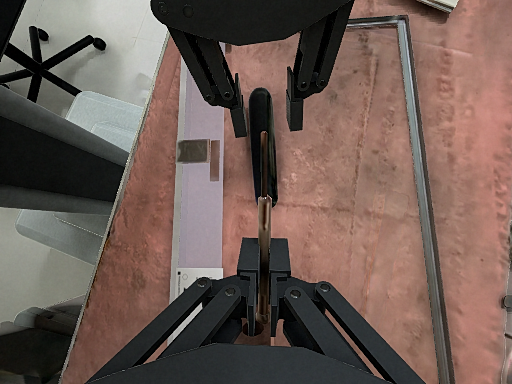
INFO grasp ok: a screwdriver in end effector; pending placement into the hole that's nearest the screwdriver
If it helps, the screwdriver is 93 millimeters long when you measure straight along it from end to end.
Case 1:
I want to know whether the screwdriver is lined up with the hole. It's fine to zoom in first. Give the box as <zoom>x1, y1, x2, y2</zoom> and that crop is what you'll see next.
<zoom>220, 260, 320, 360</zoom>
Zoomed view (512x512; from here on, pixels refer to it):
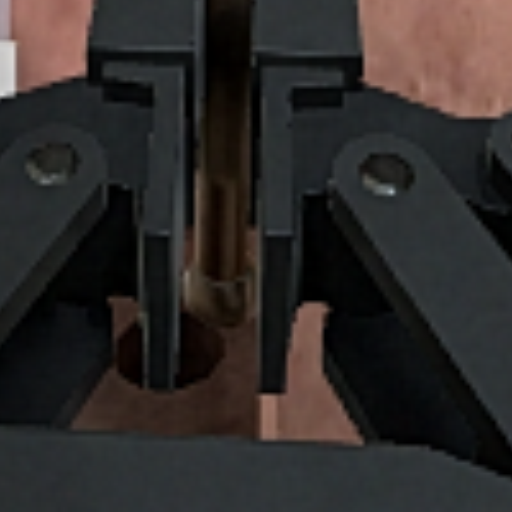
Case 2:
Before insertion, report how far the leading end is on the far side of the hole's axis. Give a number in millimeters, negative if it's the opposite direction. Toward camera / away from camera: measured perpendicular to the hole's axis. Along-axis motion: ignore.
-0.7
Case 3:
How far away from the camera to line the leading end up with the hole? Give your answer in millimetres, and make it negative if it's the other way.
0.7
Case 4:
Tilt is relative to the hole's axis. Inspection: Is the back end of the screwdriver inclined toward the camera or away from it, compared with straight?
The back end is inclined 19° toward the camera.
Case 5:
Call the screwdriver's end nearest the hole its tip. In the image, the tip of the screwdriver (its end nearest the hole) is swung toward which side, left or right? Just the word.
left
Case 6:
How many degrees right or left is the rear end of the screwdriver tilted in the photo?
2° right.
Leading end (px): (223, 295)
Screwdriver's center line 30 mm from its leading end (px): (225, 68)
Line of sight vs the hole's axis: 53°
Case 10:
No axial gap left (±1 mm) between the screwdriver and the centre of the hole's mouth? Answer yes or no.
No
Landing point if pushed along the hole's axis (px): (227, 348)
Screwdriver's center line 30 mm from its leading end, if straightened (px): (203, 7)
